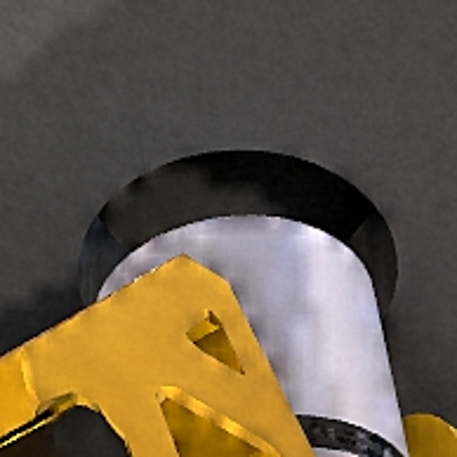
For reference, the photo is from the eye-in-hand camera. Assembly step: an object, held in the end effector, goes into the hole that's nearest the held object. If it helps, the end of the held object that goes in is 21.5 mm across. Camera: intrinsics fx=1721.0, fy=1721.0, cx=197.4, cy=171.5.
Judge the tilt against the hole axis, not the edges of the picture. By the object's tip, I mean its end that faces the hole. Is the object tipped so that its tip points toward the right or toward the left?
Its tip points toward the left.

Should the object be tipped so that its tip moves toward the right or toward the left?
Its tip should move toward the right.

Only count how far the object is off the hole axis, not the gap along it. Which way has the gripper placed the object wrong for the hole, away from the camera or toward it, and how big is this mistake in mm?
Toward the camera, 2 mm.

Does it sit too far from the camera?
No.

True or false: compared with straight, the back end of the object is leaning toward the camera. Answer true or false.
false

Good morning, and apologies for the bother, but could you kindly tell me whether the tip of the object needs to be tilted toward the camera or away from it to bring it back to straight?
Away

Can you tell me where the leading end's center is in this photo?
(232, 307)

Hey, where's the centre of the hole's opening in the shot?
(237, 276)

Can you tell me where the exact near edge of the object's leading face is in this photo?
(230, 211)

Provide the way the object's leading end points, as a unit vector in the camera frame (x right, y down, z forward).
[-0.09, -0.71, 0.70]

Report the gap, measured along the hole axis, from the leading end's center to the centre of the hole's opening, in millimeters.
5 mm

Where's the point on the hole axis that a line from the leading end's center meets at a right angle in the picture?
(239, 323)
